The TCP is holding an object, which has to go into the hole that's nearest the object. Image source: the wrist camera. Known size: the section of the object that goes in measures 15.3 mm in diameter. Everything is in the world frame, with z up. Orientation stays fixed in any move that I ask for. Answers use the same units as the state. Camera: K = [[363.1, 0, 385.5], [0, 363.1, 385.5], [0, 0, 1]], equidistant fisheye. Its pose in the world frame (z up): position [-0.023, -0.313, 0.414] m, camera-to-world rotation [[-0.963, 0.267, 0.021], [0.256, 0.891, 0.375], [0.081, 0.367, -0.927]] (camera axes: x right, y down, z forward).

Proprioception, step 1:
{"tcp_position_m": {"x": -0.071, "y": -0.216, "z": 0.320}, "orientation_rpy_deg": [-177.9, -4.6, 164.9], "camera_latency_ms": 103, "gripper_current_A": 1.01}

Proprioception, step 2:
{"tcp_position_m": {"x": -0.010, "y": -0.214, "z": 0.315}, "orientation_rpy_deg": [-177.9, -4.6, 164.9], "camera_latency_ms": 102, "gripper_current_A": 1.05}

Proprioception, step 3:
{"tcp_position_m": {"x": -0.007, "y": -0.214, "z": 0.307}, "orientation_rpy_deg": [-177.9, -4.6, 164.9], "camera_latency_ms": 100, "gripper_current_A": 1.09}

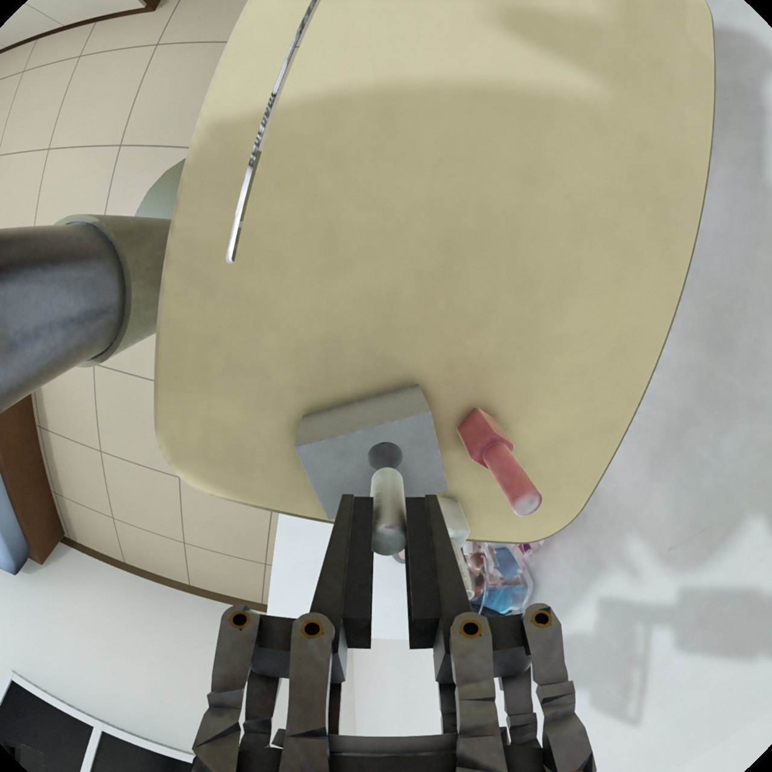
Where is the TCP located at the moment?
{"x": -0.007, "y": -0.214, "z": 0.307}
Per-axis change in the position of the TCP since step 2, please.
{"x": 0.003, "y": 0.000, "z": -0.008}
